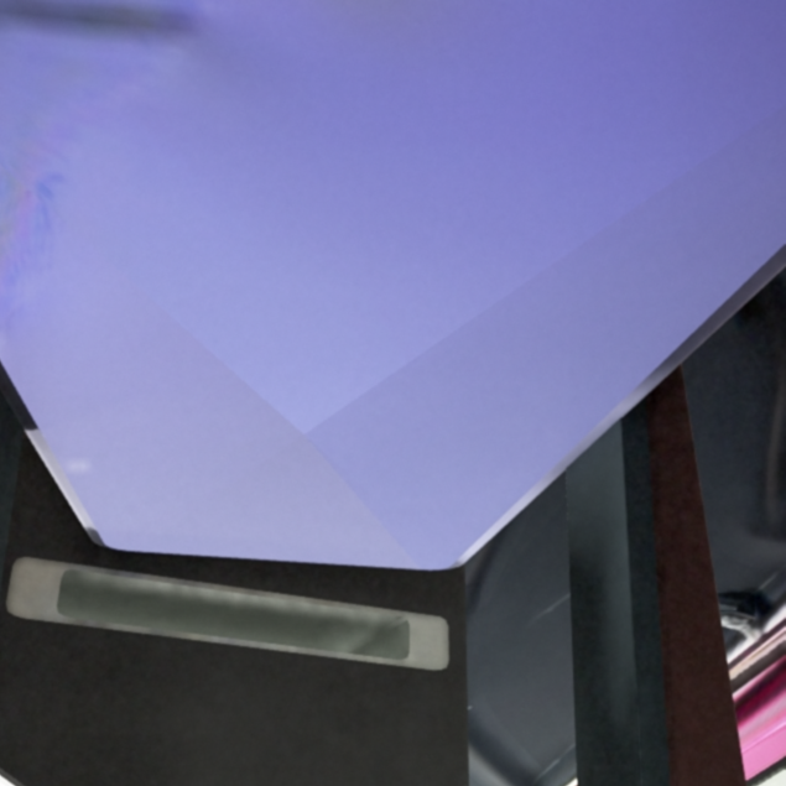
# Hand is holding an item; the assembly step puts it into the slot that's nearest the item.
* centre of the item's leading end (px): (279, 541)
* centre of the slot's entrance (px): (243, 616)
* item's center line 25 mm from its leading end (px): (285, 508)
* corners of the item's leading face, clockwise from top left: (110, 509), (446, 531), (446, 573), (105, 551)
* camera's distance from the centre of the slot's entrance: 19.5 cm
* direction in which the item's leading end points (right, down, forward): [-0.07, 0.30, 0.95]
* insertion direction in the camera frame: [-0.33, 0.37, 0.87]
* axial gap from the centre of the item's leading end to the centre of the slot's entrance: 8 mm
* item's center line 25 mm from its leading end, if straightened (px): (321, 498)
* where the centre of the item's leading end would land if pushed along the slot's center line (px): (266, 554)
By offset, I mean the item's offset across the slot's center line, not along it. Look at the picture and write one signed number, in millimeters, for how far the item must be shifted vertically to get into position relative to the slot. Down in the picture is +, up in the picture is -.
+14 mm
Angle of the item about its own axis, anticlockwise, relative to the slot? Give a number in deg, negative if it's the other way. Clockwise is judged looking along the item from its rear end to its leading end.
1
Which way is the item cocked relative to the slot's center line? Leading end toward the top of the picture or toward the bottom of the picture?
up
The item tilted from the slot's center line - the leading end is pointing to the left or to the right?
right
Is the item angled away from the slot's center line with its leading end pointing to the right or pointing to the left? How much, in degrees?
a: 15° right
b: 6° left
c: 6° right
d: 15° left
a
